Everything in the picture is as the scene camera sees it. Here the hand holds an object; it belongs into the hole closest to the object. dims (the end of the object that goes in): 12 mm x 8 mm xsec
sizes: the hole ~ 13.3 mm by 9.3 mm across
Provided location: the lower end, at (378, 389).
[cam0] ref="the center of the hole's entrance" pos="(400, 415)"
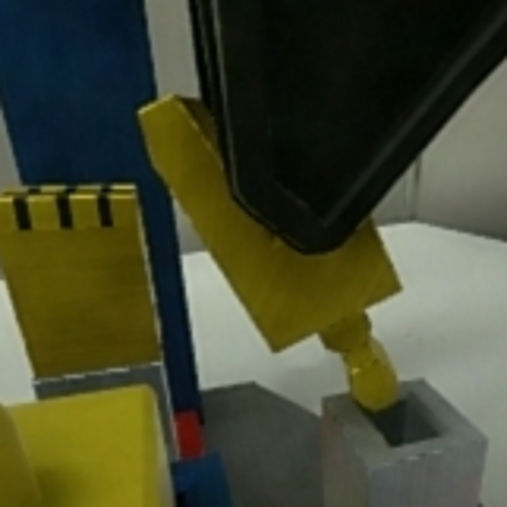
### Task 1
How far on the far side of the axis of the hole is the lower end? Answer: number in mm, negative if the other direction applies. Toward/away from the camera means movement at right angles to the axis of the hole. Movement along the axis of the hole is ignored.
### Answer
4.4

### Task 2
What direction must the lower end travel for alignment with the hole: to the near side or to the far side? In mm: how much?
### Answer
Near side, 4.4 mm

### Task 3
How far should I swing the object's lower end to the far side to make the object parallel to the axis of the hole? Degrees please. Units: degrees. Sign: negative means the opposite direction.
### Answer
-7.7

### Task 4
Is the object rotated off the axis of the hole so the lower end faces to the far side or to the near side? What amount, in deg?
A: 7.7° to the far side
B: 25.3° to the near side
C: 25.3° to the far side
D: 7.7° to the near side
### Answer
A

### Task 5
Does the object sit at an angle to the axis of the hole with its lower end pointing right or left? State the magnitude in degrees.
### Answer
Right, 24.6°

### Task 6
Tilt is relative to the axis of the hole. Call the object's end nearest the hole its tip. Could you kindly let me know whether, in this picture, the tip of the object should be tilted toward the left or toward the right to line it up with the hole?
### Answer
The tip should be tilted toward the left.

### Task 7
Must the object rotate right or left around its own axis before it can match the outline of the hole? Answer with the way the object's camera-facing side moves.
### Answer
Right

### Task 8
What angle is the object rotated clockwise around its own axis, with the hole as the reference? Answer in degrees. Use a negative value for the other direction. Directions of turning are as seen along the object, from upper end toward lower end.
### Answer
12.6

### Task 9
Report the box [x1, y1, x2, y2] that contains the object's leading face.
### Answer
[359, 366, 400, 415]

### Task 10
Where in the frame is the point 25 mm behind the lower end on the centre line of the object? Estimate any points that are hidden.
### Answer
(314, 265)

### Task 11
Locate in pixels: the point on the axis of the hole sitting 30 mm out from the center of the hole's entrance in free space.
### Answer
(411, 238)

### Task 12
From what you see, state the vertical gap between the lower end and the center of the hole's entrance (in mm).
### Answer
2.4 mm

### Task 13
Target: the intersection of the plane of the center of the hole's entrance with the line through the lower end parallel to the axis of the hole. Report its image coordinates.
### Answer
(378, 401)
